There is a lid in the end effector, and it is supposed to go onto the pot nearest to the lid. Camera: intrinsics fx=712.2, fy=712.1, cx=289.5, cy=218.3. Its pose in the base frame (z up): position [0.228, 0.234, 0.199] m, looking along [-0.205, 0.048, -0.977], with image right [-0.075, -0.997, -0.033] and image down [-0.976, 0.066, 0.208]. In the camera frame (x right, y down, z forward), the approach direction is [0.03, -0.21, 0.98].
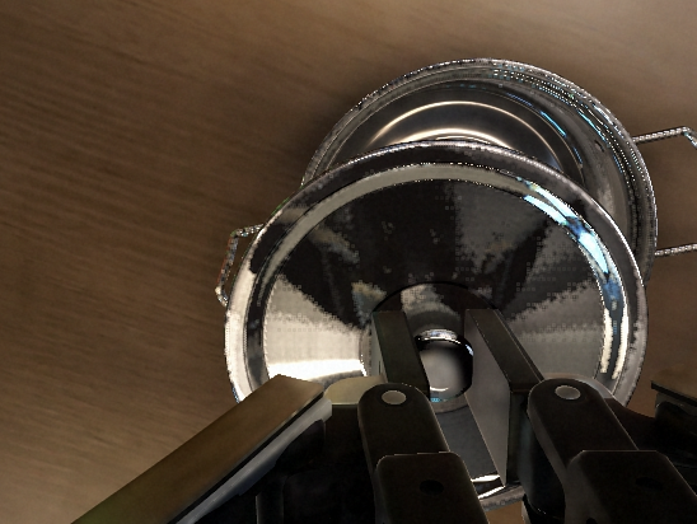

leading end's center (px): (431, 342)
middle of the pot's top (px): (472, 244)
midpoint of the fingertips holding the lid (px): (432, 349)
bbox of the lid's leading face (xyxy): [224, 137, 643, 513]
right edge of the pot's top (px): (658, 246)
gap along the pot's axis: 29.9 mm
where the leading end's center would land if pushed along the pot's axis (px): (414, 301)
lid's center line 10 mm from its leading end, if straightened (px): (438, 359)
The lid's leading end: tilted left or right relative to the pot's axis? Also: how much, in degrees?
1° right
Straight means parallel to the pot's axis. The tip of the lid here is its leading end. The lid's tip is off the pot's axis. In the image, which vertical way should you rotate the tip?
Down
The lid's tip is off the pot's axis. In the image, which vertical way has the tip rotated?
Up
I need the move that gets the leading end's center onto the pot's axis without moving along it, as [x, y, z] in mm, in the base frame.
[15.5, -16.5, 0.0]
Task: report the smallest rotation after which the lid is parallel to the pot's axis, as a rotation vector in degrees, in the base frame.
[1, 6, 0]
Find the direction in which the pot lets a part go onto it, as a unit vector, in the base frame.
[0.00, 0.00, -1.00]
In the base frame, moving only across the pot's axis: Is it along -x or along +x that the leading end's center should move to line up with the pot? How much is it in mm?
15.5 mm +x
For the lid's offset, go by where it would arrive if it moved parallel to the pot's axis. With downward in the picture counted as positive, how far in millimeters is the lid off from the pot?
+16.7 mm
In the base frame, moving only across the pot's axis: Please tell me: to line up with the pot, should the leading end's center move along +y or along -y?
-y
